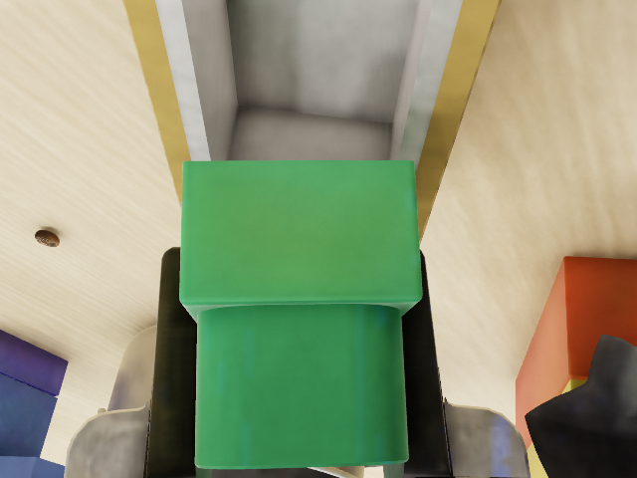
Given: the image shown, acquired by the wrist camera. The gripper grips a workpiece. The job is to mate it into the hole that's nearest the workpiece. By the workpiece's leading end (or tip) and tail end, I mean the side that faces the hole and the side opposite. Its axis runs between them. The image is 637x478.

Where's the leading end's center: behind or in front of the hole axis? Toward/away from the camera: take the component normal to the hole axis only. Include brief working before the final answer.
Leading end at (294, 224), hole at (302, 105)
Gap along the axis ≈ 10.6 mm
Pushed straight in, it lands at (302, 173)
Its miss has a component of 66.4 px away from the viewer
Scale that way ≈ 3.42 px/mm
Offset = 66.4 / 3.42 = 19.4 mm
Final answer: behind

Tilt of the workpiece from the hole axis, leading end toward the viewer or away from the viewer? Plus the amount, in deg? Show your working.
If it were straight, the workpiece would be seen about 61° from end-on
It's seen about 74° from end-on
Its tail end leans 74 - 61 = 13° away from the viewer, so its leading end points toward the viewer
Final answer: 13 degrees toward

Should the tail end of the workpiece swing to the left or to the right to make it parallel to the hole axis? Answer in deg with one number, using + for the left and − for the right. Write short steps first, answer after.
Leading end at (294, 224)
30 mm back along its center line: (297, 400)
If it were straight, that would be at (268, 392)
The difference has a component of 30.8 px to the right
At about 6.26 px/mm, that's 30.8 / 6.26 = 4.9 mm
Its tail end leans asin(4.9 / 30) = 9° that way, so its leading end points to the left
Final answer: 9

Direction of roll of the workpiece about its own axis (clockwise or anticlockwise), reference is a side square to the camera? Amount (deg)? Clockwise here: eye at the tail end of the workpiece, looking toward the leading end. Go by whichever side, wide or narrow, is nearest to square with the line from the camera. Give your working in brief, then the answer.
Across its leading end, its midline runs from (204, 225) to (382, 223)
Square to the camera, that would run from (204, 225) to (382, 222)
So it's rolled about 2° clockwise
Final answer: 2 degrees clockwise

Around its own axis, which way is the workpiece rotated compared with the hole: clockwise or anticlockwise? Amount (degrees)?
2 degrees clockwise

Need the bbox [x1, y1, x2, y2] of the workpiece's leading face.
[181, 160, 415, 264]

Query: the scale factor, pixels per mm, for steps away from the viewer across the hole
4.0

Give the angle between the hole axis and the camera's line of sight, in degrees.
52

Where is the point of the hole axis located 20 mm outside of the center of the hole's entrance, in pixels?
(284, 215)

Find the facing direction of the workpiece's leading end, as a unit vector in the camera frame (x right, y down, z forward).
[-0.02, -0.97, 0.25]

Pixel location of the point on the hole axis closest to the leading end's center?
(293, 161)
